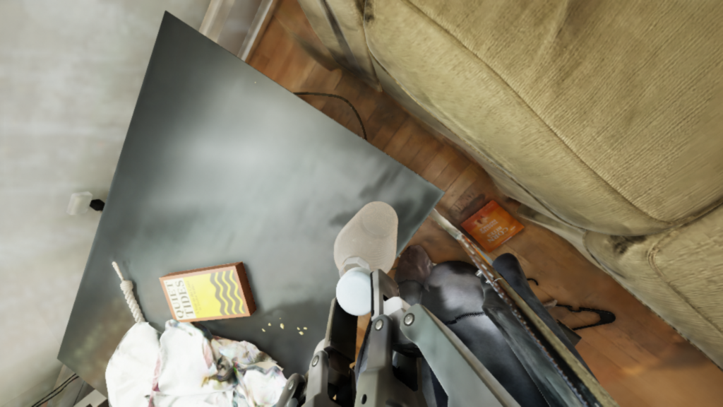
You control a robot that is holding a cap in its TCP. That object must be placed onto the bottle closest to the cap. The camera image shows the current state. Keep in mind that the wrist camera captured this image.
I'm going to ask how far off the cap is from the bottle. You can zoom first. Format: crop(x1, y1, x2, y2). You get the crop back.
crop(320, 230, 420, 330)
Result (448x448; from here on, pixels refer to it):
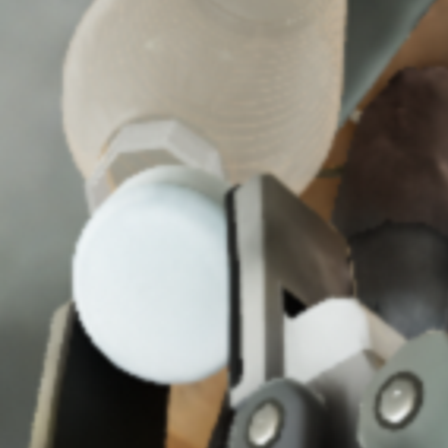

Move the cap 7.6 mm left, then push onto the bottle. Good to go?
No. Swing the cap's tail end 4 degrees right and 11 degrees to the far side, pivoting on its leading end. Then make that move, and guide it straight on.
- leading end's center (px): [180, 257]
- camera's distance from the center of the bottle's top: 18.2 cm
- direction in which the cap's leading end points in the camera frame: [0.18, 0.04, 0.98]
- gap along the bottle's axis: 10.9 mm
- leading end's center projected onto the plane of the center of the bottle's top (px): [191, 223]
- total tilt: 12 degrees
